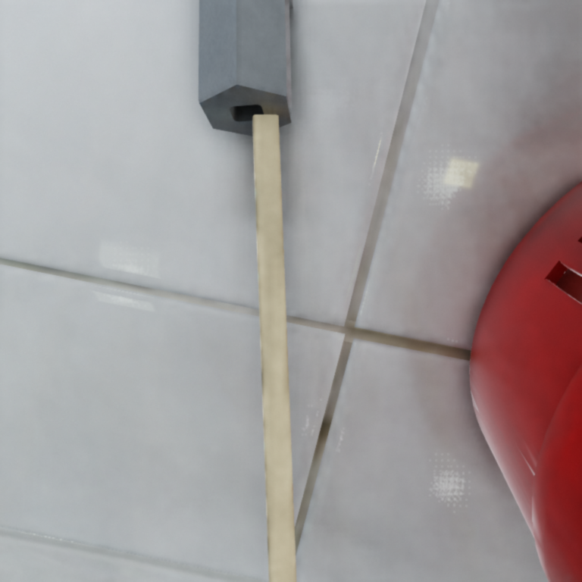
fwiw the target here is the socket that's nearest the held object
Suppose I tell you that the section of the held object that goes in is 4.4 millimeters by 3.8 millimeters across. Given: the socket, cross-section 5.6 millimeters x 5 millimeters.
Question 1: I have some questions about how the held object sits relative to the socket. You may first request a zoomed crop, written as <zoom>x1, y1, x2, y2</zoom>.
<zoom>140, 80, 350, 290</zoom>
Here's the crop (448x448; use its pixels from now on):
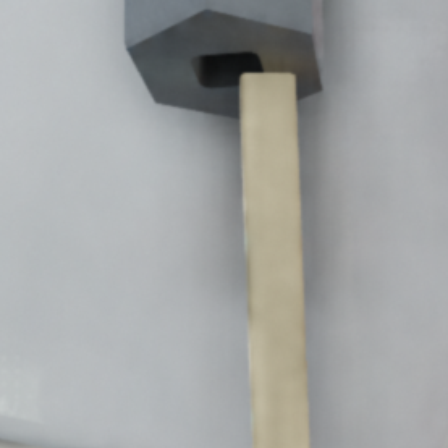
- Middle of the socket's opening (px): (228, 70)
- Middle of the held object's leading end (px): (266, 82)
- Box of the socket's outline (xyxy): [187, 51, 267, 89]
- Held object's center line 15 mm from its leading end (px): (273, 267)
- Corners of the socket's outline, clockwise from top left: (187, 56), (257, 51), (267, 84), (201, 89)
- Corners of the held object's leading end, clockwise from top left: (240, 72), (296, 73), (291, 91), (238, 90)
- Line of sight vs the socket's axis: 60°
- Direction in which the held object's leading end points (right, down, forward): [-0.04, -1.00, 0.00]
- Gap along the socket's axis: 1.2 mm
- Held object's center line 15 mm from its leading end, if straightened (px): (269, 259)
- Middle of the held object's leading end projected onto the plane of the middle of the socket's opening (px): (266, 68)

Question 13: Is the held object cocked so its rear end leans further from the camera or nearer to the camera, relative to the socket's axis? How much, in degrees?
9° further

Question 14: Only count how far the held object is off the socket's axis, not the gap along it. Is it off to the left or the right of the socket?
right

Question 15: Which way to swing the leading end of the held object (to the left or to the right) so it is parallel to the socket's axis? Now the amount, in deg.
1° right

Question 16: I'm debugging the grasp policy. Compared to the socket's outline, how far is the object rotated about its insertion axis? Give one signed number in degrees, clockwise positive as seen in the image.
13°

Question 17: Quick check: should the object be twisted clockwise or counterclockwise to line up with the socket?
counterclockwise

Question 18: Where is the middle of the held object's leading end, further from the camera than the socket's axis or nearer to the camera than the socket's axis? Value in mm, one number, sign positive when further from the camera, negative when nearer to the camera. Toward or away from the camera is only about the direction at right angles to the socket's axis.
-0.4
